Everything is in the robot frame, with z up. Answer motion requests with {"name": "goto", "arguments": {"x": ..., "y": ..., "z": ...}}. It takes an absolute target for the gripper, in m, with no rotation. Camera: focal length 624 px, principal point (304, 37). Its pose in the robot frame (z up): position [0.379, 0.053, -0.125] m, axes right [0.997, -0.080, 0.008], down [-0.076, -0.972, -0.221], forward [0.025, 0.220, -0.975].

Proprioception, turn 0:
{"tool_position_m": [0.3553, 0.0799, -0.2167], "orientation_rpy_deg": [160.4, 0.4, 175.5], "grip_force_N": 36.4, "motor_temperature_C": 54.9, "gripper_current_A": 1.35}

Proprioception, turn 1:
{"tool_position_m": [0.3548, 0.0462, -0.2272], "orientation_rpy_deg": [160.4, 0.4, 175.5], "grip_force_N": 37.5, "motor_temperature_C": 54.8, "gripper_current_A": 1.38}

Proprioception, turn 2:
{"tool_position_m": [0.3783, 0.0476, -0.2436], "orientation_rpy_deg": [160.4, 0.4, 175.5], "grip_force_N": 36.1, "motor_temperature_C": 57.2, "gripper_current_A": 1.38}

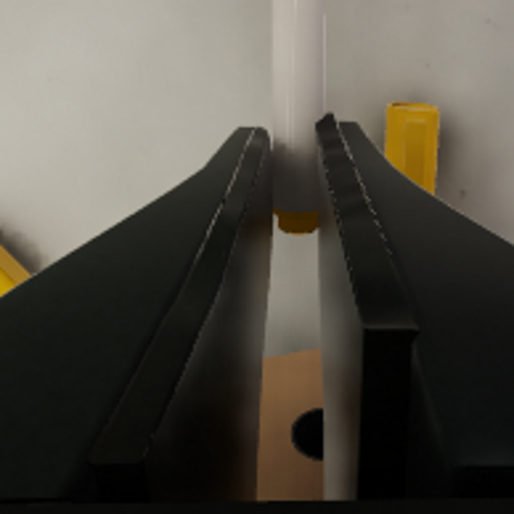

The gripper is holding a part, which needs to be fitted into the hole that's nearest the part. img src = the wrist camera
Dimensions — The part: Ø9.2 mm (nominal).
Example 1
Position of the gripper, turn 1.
[0.3548, 0.0462, -0.2272]
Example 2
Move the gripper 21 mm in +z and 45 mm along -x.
{"name": "goto", "arguments": {"x": 0.3333, "y": 0.0476, "z": -0.2226}}
